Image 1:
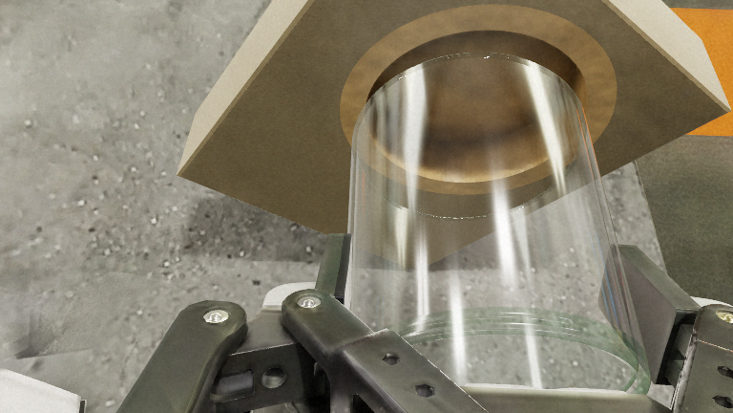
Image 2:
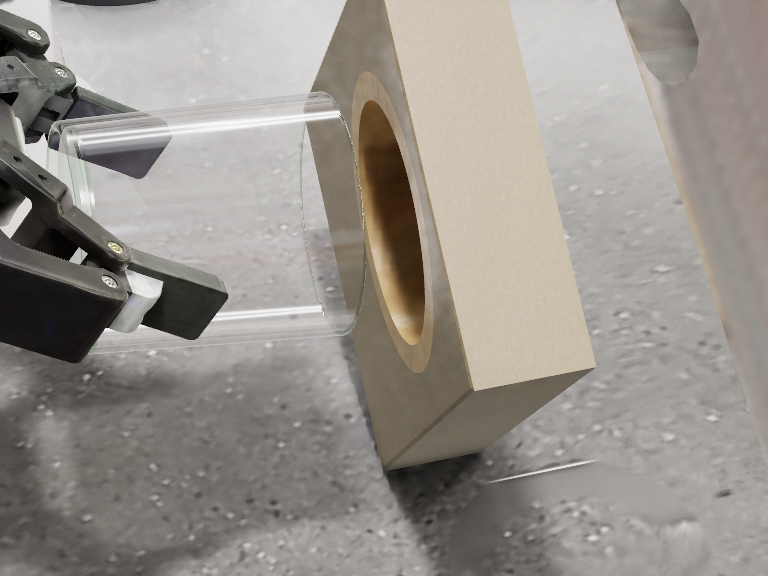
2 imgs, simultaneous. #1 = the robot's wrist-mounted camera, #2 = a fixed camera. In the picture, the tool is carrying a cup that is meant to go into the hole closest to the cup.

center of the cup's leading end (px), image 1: (465, 147)
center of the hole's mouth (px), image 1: (473, 119)
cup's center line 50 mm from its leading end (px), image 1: (476, 264)
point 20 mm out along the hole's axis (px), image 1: (475, 160)
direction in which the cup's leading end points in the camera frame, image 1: [0.05, -0.77, 0.63]
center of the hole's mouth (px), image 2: (390, 223)
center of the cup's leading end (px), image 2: (334, 213)
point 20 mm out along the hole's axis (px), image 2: (332, 233)
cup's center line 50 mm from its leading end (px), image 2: (186, 227)
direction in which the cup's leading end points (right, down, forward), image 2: [0.96, -0.10, 0.27]
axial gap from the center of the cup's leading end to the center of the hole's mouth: 18 mm
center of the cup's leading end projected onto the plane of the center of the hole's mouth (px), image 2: (386, 204)
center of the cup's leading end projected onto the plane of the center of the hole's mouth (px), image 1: (463, 109)

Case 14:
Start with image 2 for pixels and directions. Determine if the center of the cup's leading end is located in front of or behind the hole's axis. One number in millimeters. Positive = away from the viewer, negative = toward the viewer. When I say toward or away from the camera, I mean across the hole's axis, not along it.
0

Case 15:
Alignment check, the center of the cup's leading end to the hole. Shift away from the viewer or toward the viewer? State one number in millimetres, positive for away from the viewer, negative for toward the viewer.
0

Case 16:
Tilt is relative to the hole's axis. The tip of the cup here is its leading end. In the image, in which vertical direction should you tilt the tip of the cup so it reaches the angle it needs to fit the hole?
Up

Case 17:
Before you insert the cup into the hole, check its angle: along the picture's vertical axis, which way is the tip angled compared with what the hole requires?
Down

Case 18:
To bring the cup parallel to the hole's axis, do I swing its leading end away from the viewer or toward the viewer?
toward

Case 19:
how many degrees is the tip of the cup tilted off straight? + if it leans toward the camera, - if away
-4°

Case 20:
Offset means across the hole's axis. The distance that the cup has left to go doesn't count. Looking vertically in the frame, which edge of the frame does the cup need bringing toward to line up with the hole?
The bottom edge

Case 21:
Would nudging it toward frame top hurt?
Yes

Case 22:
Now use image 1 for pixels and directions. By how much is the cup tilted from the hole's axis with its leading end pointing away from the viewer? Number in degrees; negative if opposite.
+6

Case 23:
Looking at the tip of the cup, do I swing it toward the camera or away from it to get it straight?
Toward

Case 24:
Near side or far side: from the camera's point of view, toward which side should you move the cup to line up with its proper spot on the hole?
Far side

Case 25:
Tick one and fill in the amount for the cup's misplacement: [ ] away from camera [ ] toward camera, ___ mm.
Toward camera, 6 mm

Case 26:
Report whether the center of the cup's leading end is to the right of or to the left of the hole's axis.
left
